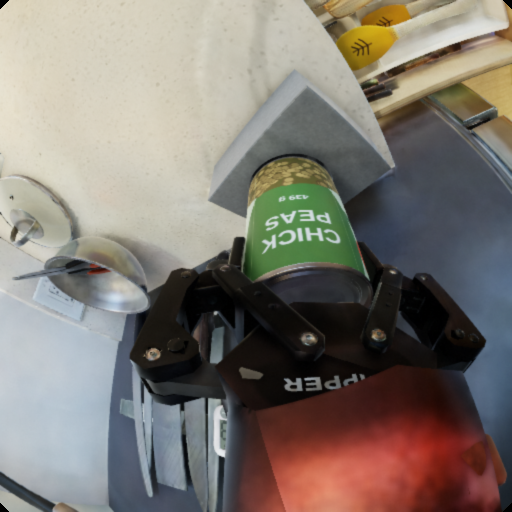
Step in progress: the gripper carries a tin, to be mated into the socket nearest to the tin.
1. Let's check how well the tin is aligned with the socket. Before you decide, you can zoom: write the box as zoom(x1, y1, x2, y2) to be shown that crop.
zoom(170, 90, 440, 360)
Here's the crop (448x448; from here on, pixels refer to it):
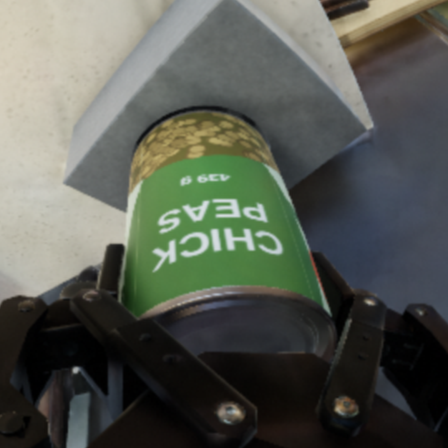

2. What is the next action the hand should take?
Tilt the tin's rear end 8° to the far side, pivoting on its leading end. Then push it straight in.
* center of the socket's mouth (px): [201, 165]
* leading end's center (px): [202, 174]
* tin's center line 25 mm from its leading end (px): [207, 203]
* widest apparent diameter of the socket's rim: 141 px
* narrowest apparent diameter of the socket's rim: 107 px
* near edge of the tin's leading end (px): [190, 110]
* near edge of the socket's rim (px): [190, 106]
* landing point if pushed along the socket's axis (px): [200, 165]
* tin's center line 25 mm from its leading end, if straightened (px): [208, 208]
